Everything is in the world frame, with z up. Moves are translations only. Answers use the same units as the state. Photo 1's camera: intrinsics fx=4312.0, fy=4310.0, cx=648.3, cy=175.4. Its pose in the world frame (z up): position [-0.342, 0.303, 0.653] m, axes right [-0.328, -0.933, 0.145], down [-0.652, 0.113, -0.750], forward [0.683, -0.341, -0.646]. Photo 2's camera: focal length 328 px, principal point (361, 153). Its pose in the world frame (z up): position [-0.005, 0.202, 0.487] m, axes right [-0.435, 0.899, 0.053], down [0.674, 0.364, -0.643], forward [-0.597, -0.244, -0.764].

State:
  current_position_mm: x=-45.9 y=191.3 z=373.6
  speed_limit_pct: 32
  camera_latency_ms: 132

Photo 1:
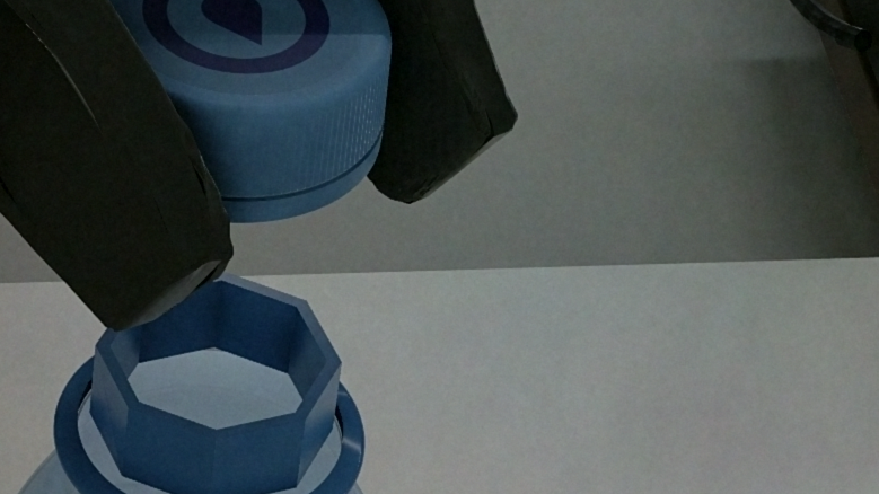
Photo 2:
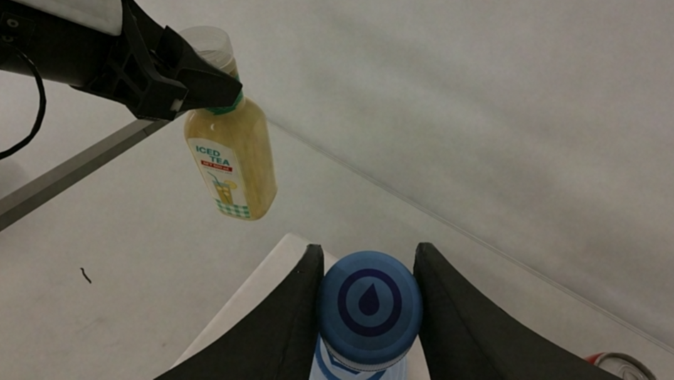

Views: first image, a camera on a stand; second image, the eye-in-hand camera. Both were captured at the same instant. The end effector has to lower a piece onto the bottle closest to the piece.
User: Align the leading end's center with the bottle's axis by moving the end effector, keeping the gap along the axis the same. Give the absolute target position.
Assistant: x=-44.7 y=188.7 z=373.6
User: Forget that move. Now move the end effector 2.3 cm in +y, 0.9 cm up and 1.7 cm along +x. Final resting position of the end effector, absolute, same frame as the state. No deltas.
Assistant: x=-28.9 y=214.3 z=382.6
